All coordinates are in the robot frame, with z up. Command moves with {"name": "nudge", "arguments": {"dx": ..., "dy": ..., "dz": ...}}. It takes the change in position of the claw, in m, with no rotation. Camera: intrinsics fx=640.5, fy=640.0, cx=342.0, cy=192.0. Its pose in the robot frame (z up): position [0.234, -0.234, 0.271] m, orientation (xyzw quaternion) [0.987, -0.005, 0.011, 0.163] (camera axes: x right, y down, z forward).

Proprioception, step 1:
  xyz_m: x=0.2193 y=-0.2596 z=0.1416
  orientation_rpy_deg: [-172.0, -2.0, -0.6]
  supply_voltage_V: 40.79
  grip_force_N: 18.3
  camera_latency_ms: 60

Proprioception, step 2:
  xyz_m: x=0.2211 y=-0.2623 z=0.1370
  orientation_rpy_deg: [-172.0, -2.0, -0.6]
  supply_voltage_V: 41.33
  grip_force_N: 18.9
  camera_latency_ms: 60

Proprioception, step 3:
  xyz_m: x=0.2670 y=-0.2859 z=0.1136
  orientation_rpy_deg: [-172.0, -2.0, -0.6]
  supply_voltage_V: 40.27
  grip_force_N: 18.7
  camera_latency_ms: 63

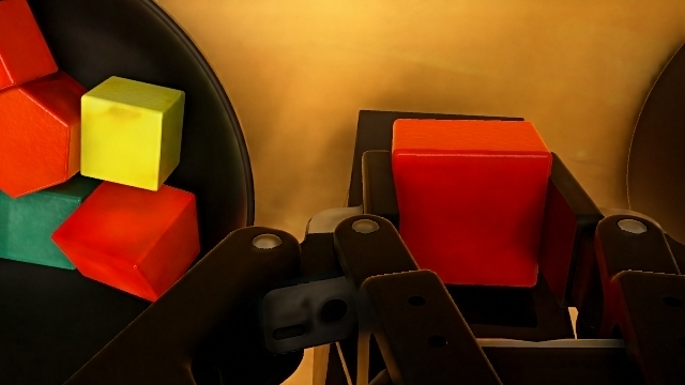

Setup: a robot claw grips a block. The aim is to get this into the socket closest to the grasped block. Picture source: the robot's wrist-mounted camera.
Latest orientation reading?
[-172.0, -2.0, -0.6]

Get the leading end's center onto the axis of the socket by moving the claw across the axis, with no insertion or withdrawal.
{"name": "nudge", "arguments": {"dx": -0.0005, "dy": 0.0001, "dz": -0.0003}}

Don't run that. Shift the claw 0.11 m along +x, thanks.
{"name": "nudge", "arguments": {"dx": 0.1100, "dy": 0.0000, "dz": 0.0000}}
